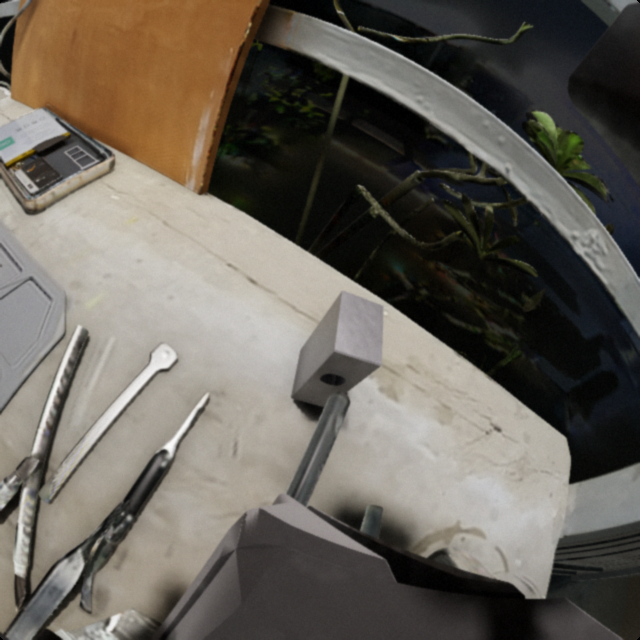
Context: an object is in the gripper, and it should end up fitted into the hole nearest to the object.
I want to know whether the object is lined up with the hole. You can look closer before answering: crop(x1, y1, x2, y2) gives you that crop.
crop(280, 360, 390, 470)
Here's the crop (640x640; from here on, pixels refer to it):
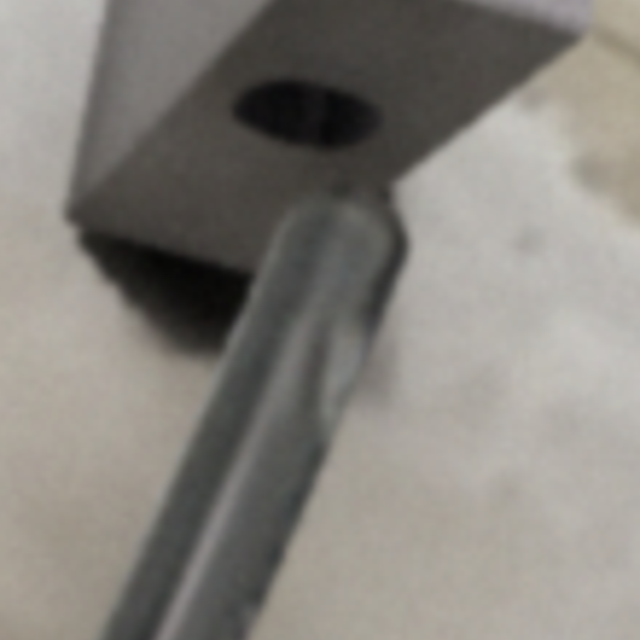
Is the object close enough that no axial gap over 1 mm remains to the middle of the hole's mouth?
no
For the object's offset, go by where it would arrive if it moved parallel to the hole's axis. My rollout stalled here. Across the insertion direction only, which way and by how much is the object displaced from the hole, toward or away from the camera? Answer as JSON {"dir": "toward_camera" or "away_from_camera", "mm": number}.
{"dir": "away_from_camera", "mm": 4.6}
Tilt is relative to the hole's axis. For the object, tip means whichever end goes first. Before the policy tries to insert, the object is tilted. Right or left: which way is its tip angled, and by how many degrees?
Right, 14.4 degrees
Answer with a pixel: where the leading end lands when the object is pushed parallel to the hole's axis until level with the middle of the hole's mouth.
(365, 150)
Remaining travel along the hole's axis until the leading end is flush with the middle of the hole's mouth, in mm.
4.4 mm
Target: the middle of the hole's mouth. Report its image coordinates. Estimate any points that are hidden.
(307, 115)
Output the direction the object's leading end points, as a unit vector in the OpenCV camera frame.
[0.38, -0.73, 0.57]
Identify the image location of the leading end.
(358, 205)
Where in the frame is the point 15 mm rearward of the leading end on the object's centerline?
(280, 391)
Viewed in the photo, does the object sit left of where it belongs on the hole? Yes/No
No
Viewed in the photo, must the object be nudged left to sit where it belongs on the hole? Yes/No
Yes
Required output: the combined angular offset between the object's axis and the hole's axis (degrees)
14.5
